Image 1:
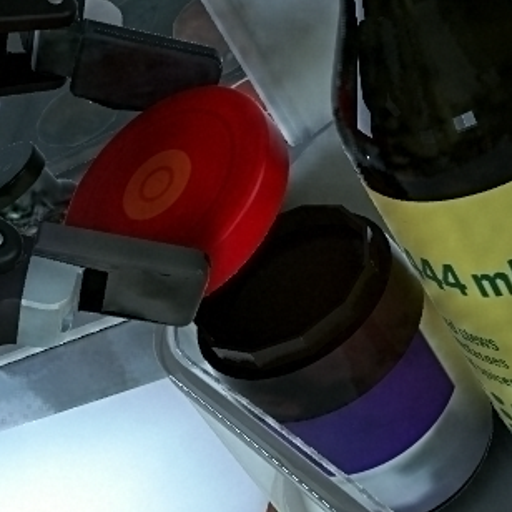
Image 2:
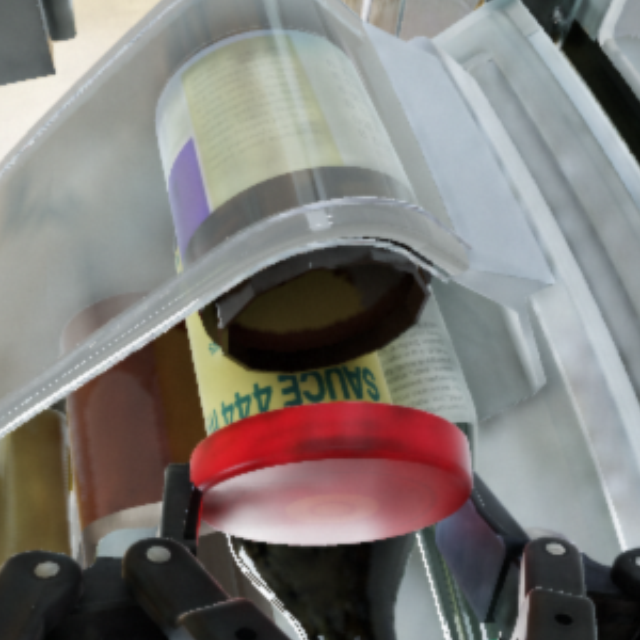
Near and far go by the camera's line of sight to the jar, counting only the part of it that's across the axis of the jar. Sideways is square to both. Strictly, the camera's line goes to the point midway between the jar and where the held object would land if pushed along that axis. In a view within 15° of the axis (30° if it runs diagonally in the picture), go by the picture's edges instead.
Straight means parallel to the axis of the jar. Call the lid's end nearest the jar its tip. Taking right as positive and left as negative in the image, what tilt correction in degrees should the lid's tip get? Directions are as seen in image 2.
-10°
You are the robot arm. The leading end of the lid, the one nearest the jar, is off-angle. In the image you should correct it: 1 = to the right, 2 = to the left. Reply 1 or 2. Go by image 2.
2
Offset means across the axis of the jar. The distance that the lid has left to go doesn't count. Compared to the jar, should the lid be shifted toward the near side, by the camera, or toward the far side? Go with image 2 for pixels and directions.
Toward the far side, 9.6 mm.
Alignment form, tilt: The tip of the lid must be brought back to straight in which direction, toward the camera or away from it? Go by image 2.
The tip must be brought back 7° toward the camera.
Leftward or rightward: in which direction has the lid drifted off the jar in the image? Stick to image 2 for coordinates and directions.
Leftward
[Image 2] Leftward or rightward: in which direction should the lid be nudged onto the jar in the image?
Rightward
